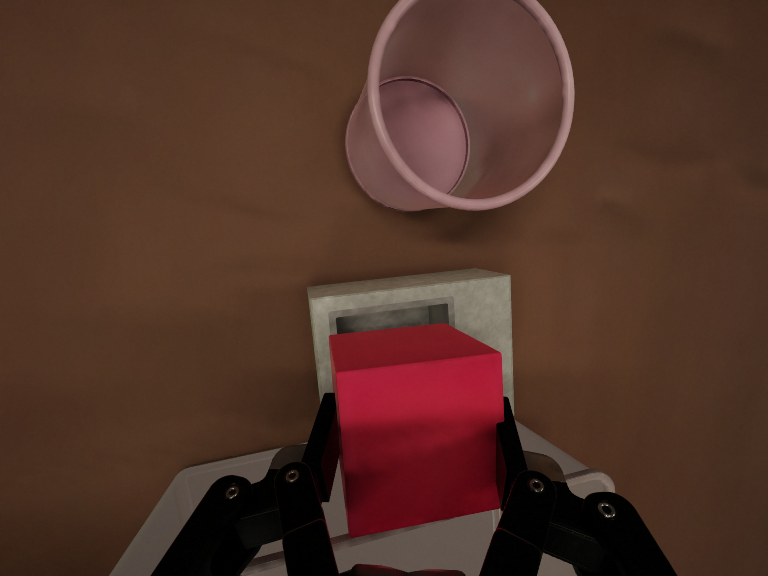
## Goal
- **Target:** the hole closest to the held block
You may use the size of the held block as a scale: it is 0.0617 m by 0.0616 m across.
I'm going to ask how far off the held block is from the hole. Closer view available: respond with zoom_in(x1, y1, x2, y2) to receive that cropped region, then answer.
zoom_in(200, 230, 480, 510)
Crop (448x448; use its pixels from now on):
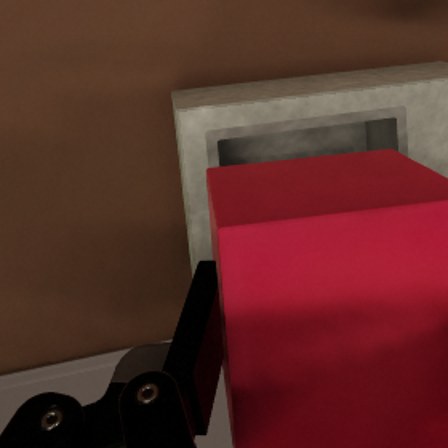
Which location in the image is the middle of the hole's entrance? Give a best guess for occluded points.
x=316, y=216
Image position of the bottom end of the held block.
x=307, y=250
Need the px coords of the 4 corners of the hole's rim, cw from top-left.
x=216, y=140, x=396, y=116, x=405, y=285, x=235, y=318
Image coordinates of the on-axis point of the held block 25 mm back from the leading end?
x=325, y=280
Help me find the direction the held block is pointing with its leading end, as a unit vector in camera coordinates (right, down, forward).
[-0.18, -0.09, 0.98]
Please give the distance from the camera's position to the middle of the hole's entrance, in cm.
22.2 cm
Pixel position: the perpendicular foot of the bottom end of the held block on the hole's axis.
x=330, y=234
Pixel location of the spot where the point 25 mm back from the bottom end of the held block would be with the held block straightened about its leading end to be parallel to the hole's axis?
x=329, y=284
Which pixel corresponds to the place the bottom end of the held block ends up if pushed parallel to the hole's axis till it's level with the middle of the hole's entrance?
x=295, y=231
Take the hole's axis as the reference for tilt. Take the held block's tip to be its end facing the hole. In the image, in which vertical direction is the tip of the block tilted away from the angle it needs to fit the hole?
Down
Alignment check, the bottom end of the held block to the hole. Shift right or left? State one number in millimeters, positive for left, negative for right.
-7.6
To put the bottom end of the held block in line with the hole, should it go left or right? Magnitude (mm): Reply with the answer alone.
7.6 mm right
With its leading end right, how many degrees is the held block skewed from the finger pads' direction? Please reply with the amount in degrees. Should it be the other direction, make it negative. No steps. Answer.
-17
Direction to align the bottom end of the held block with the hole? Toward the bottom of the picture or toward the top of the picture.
Up
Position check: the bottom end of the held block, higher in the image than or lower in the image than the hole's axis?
Lower
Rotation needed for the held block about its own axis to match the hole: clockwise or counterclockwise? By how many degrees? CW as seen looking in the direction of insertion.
1° counterclockwise
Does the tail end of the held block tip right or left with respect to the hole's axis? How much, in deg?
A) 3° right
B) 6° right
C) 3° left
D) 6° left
C
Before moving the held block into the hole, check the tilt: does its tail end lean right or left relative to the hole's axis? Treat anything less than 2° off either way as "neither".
Left
